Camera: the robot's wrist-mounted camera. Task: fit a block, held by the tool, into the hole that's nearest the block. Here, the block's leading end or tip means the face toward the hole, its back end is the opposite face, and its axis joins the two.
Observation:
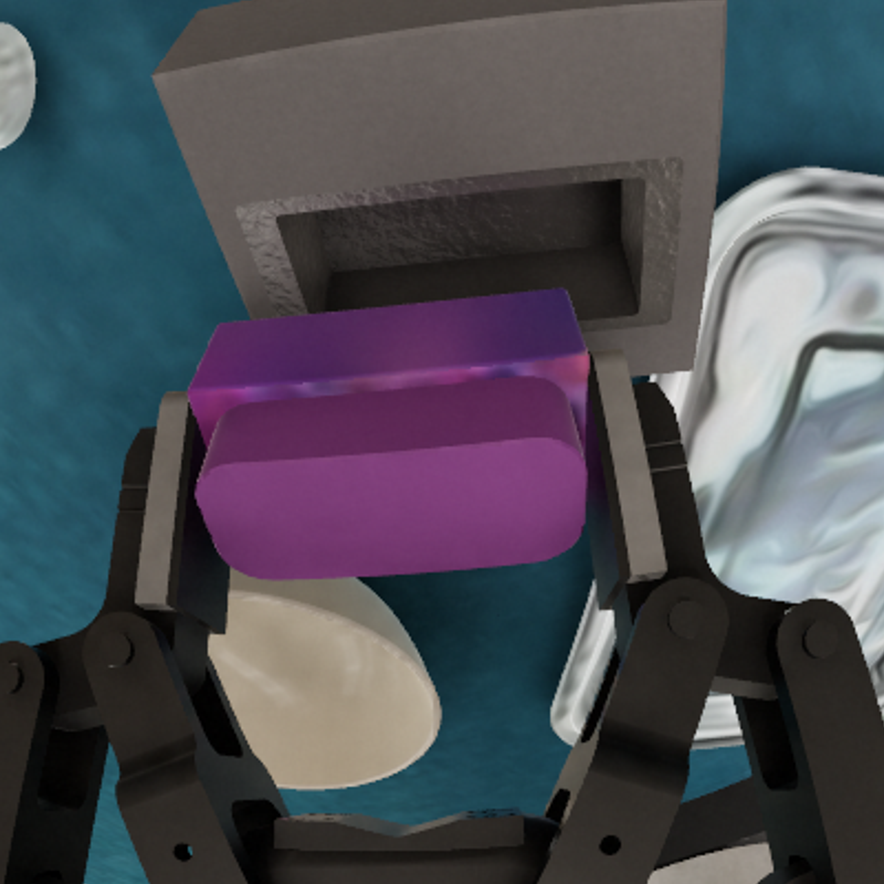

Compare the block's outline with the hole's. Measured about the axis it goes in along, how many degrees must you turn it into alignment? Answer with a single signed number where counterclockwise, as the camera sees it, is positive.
+3 degrees
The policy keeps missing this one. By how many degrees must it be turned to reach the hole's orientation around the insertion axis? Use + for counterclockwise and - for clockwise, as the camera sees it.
3°
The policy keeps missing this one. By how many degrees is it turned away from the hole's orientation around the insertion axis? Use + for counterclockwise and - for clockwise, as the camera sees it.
-3°
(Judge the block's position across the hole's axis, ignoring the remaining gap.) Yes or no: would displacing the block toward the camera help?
Yes
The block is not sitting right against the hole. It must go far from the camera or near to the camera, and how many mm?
Near to the camera, by 14.9 mm.
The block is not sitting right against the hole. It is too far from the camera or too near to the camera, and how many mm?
Too far from the camera, by 14.9 mm.
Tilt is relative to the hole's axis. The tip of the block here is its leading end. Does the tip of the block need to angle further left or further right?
Further right
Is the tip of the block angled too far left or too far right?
Too far left
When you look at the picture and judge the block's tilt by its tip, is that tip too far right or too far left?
The tip is too far left.
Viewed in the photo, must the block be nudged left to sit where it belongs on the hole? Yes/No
No
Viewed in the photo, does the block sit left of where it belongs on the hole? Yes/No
Yes
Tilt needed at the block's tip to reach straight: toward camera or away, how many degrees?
Toward, 14°
